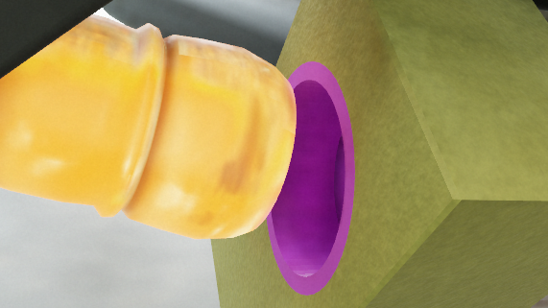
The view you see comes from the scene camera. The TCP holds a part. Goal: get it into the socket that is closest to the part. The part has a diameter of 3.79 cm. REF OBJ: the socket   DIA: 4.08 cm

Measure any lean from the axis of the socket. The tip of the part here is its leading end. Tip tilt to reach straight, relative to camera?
2.9° toward the camera.

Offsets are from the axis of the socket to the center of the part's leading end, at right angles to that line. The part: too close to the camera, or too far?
Too close

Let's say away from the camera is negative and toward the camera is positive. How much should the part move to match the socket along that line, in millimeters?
-1.4 mm

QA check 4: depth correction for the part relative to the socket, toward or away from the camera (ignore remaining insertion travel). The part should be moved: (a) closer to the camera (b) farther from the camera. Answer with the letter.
b

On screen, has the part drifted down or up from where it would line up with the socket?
Up

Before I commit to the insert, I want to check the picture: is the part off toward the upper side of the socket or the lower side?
It's off toward the upper side in the picture.

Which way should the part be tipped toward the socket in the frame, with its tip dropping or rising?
rising

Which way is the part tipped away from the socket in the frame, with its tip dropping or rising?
dropping
